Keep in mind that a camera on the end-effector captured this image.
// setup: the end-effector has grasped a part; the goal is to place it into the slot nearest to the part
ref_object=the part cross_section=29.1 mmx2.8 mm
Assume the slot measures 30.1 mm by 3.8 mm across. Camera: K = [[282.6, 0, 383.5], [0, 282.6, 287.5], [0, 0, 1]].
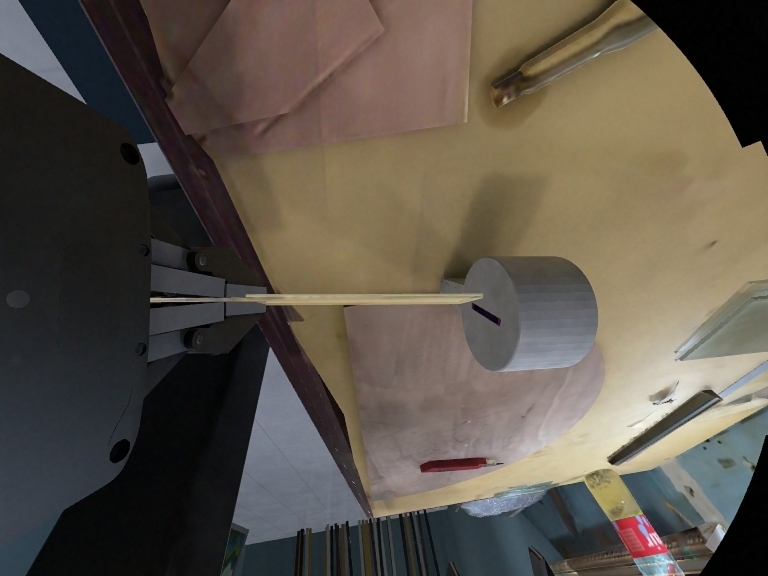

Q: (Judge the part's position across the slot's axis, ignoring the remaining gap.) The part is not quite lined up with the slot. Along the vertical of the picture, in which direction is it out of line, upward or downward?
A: Upward
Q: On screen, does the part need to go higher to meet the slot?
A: No
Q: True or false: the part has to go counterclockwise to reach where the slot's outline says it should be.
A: False.
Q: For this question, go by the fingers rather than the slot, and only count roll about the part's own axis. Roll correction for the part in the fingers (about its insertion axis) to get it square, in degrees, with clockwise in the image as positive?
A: 8°
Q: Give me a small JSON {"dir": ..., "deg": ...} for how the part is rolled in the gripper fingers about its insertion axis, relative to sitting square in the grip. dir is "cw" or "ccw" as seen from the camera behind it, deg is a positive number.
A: {"dir": "ccw", "deg": 8}
